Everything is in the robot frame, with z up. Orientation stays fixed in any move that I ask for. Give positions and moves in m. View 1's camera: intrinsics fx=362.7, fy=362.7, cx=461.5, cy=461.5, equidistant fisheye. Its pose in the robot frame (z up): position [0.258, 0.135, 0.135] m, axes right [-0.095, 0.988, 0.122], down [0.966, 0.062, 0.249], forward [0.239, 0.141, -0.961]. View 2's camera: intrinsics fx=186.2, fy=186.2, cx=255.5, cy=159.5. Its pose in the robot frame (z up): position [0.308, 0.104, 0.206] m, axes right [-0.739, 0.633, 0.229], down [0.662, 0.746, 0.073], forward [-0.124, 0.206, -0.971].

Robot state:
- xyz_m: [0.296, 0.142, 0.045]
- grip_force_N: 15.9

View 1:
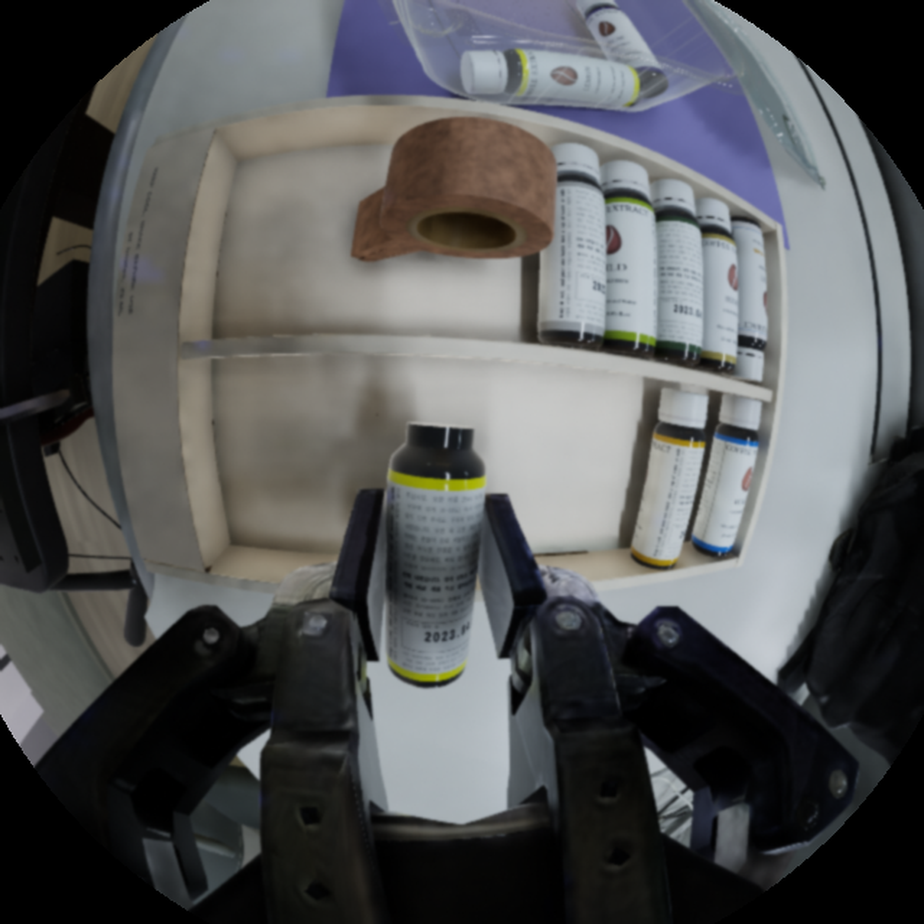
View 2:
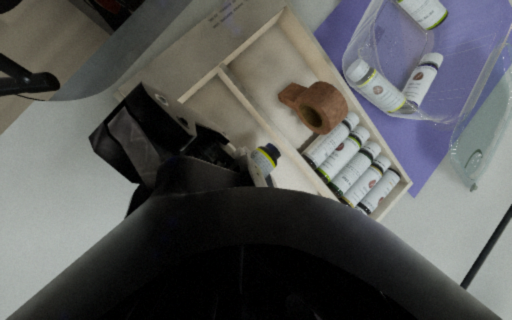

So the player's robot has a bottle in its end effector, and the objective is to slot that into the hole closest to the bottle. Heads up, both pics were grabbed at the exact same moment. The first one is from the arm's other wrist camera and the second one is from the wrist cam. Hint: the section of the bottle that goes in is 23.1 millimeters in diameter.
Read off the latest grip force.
15.9 N
